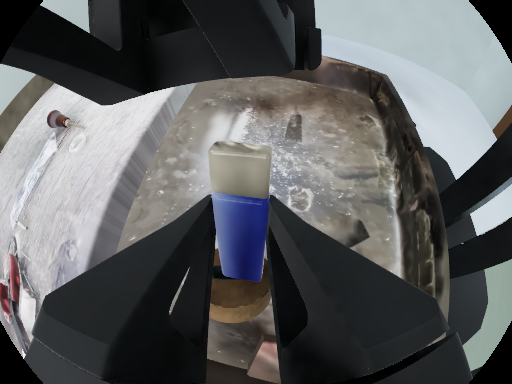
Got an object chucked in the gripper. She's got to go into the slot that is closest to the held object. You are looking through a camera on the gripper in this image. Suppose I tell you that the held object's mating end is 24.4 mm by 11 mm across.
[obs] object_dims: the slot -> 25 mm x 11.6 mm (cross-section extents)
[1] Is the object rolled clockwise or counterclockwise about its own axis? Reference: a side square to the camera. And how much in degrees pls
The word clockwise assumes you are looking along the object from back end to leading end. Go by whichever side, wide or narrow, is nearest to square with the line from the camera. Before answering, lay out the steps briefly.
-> Across its leading end, its midline runs from (224, 270) to (261, 276)
Square to the camera, that would run from (223, 273) to (261, 273)
So it's rolled about 12° clockwise
So: clockwise, 12 degrees
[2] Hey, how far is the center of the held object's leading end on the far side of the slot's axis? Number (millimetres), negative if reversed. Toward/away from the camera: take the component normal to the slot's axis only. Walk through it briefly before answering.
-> Leading end at (242, 273), slot at (230, 272)
Gap along the axis ≈ 5.9 mm
Pushed straight in, it lands at (242, 279)
Its miss has a component of 7.9 px closer to the camera
Scale that way ≈ 1.12 px/mm
Offset = 7.9 / 1.12 = 7.1 mm
So: -7.1
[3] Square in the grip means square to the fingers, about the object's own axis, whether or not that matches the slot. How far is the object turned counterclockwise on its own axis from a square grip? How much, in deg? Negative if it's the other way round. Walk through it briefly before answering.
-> Across its leading end, its midline runs from (224, 270) to (261, 276)
Square in the fingers, that would run from (223, 273) to (261, 273)
So it's rolled about 12° clockwise
So: -12
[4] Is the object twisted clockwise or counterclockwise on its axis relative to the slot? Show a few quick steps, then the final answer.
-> Across its leading end, its midline runs from (224, 270) to (261, 276)
Matched to the slot, that would run from (223, 273) to (261, 273)
So it's rolled about 11° clockwise
So: clockwise
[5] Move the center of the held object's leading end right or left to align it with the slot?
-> left
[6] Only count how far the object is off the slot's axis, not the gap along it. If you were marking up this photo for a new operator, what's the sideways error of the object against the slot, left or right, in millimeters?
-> Right, 7.5 mm
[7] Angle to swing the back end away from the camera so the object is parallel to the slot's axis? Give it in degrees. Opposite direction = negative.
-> 10
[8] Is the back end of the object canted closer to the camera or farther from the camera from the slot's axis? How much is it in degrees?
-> closer, 10 degrees
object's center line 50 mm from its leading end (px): (242, 210)
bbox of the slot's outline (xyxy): [211, 266, 249, 279]
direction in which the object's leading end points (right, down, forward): [-0.05, 0.83, 0.55]
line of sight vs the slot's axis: 44 degrees
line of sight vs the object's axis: 33 degrees
